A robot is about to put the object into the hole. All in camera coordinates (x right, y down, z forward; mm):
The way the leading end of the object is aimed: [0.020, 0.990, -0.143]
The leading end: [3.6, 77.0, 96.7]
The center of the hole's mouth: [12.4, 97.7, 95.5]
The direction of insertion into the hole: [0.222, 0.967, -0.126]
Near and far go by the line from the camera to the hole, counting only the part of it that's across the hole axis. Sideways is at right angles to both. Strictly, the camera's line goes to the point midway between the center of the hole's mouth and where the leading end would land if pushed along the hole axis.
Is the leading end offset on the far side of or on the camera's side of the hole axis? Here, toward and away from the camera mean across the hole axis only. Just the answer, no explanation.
Camera's side
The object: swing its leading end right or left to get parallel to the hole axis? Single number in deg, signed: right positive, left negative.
+12
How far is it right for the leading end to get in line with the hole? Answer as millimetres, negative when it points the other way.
+4
